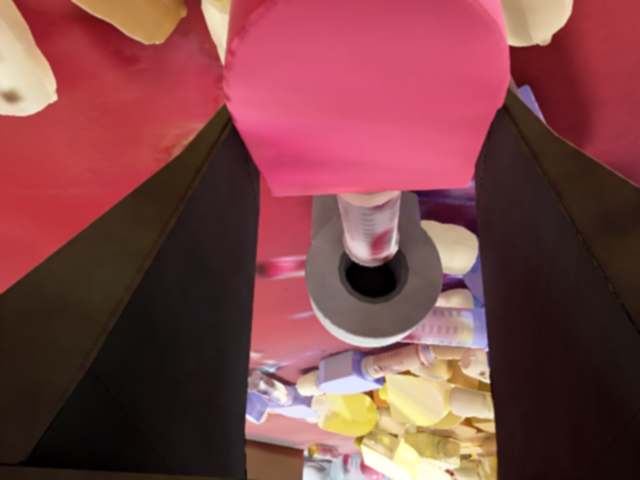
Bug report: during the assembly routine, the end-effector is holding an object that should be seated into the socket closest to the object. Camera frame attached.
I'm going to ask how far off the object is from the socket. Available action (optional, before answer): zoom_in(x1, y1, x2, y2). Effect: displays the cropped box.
zoom_in(280, 110, 500, 330)
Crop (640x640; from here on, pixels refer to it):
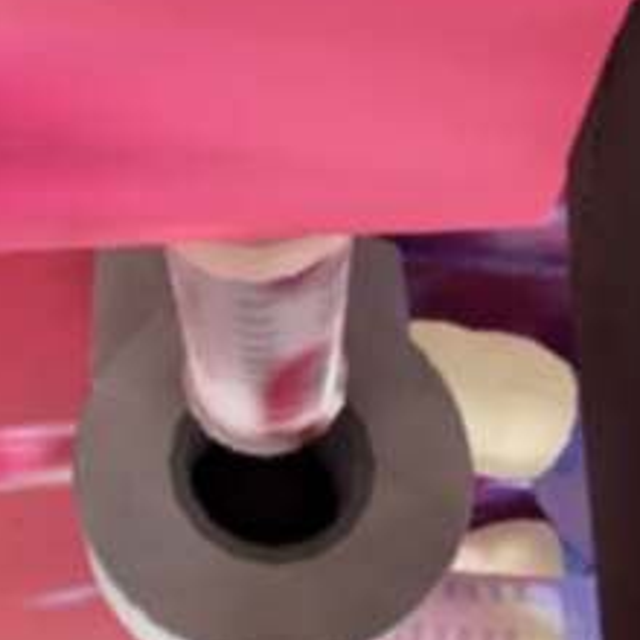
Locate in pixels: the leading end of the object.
[264, 379]
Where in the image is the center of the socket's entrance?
[271, 463]
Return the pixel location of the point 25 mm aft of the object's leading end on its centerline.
[261, 313]
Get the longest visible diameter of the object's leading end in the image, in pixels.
162
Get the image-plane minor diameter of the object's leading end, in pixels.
149
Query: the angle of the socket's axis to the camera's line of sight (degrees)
16
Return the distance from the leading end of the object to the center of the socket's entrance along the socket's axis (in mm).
2
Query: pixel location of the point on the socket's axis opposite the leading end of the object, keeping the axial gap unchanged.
[272, 459]
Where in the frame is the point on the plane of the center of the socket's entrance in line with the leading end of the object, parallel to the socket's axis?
[263, 384]
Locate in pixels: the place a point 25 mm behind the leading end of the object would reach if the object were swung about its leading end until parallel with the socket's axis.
[279, 313]
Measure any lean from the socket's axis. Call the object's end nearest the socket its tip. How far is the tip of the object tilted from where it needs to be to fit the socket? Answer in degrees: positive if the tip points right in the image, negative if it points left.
+5°
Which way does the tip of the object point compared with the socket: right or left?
Right
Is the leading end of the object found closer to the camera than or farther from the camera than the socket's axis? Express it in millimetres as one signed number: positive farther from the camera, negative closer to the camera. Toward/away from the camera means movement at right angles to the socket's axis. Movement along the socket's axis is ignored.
+11
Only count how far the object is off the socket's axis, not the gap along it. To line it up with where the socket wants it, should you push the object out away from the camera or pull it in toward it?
Pull in
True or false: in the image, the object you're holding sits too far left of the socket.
True
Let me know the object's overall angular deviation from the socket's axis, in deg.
5
